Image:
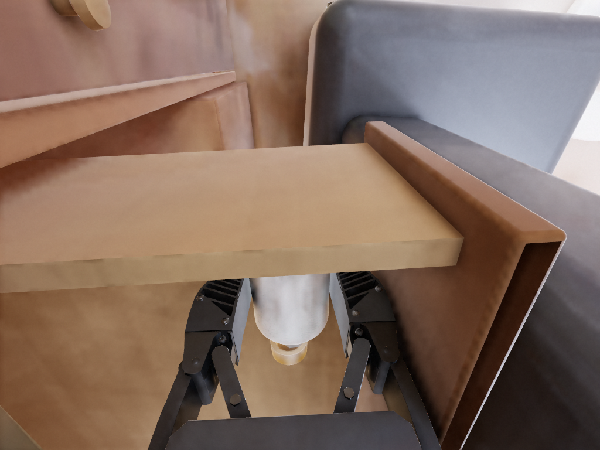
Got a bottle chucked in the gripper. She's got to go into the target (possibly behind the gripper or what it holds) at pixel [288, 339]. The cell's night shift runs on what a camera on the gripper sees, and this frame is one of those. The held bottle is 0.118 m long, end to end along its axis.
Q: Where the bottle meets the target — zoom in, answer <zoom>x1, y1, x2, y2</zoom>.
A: <zoom>230, 270, 340, 380</zoom>
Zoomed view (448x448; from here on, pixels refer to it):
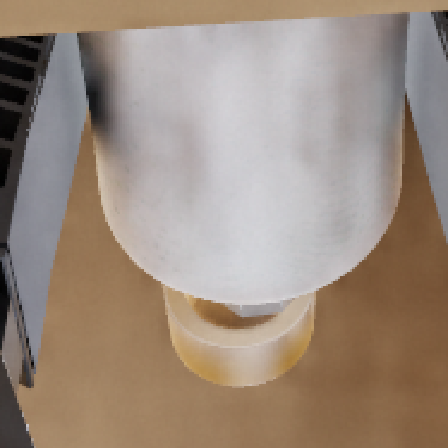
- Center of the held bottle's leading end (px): [256, 274]
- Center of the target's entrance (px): [239, 281]
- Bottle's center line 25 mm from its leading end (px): [251, 174]
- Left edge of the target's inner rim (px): [184, 286]
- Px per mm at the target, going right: 5.6
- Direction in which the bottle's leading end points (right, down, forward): [0.02, 0.87, 0.50]
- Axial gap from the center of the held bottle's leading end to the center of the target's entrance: 1 mm
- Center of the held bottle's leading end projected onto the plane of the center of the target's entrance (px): [257, 279]

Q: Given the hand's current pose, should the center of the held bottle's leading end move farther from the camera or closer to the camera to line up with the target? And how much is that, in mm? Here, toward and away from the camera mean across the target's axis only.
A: 0 mm

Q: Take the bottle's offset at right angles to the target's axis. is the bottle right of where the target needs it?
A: yes

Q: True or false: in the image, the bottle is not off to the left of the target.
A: True
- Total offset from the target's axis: 3 mm
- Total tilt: 0.5°
